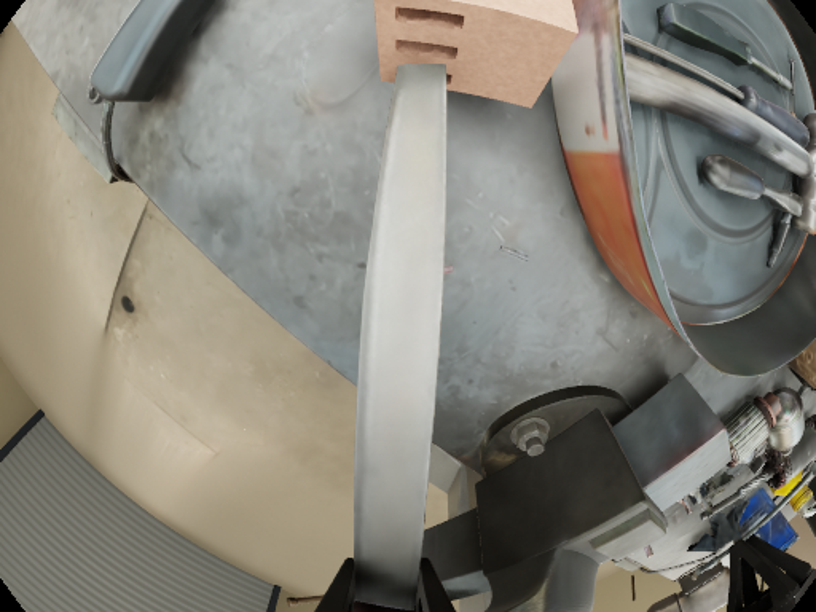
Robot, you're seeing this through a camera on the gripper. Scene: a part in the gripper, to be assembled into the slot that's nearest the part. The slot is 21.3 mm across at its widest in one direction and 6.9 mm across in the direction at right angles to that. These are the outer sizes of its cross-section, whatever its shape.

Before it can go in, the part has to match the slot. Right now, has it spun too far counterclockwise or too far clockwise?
counterclockwise
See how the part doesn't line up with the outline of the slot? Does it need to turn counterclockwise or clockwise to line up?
clockwise
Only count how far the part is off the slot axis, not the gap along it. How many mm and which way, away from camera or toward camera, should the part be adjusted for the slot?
2.8 mm toward the camera.
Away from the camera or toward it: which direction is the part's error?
Away from the camera.
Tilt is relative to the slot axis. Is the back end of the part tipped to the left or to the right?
right
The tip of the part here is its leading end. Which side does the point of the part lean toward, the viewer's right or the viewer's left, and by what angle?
The viewer's left, 4.3°
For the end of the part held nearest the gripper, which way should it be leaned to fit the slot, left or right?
left
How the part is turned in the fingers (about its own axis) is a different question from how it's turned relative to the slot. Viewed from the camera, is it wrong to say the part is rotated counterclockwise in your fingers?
No
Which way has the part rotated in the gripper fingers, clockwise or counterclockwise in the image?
Counterclockwise
